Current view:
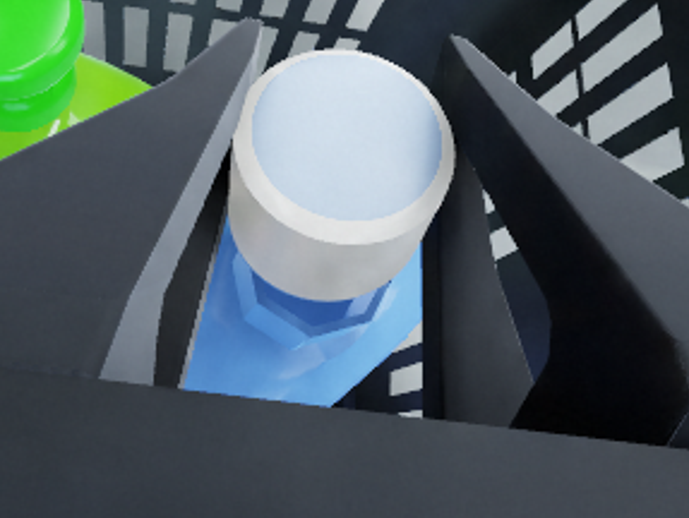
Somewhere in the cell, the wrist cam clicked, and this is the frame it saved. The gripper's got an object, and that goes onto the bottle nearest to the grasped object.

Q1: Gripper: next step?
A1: Tilt the object's back end 4.3 degrees right and 11.7 degrees down in the image, pivoting on its leading end. Move the object 6 mm down in the image. Then slide it straight on.
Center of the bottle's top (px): [323, 253]
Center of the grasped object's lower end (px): [326, 206]
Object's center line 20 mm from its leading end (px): [346, 137]
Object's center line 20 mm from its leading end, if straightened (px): [358, 167]
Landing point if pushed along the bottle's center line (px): [319, 214]
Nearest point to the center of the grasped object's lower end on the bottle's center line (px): [330, 246]
